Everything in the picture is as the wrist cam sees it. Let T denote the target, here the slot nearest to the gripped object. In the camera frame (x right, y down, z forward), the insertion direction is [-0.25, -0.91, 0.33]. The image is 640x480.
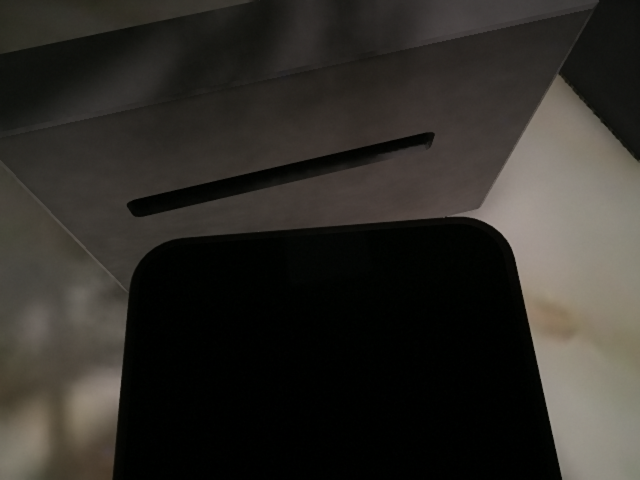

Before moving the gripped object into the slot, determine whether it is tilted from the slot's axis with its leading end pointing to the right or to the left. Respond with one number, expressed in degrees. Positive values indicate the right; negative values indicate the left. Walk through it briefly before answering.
Leading end at [318, 234]
30 mm back along its center line: [327, 382]
If it were straight, that would be at [359, 382]
The difference has a component of 30.3 px to the left
At about 5.53 px/mm, that's 30.3 / 5.53 = 5.5 mm
Its tail end leans asin(5.5 / 30) = 11° that way, so its leading end points to the right
=> +11
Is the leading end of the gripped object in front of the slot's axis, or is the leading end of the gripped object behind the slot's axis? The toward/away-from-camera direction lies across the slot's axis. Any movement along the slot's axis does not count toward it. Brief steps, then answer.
Leading end at [318, 234], slot at [284, 174]
Gap along the axis ≈ 23.6 mm
Pushed straight in, it lands at [290, 132]
Its miss has a component of 38.6 px toward the viewer
Scale that way ≈ 2.05 px/mm
Offset = 38.6 / 2.05 = 18.8 mm
=> In front
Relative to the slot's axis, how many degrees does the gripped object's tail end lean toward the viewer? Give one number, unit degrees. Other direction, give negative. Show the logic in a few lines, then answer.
If it were straight, the gripped object would be seen about 70° from end-on
It's seen about 61° from end-on
Its tail end leans 70 - 61 = 9° toward the viewer, so its leading end points away from the viewer
=> +9
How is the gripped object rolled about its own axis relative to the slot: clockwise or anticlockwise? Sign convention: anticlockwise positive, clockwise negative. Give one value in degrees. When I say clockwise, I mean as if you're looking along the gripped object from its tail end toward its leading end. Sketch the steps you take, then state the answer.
Across its leading end, its midline runs from [161, 246] to [478, 222]
Matched to the slot, that would run from [159, 243] to [477, 225]
So it's rolled about 2° anticlockwise
=> +2
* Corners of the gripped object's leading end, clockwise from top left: [155, 236], [481, 210], [475, 232], [167, 256]
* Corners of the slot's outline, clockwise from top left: [123, 202], [436, 130], [429, 150], [135, 218]
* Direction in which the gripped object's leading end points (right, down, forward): [-0.05, -0.88, 0.48]
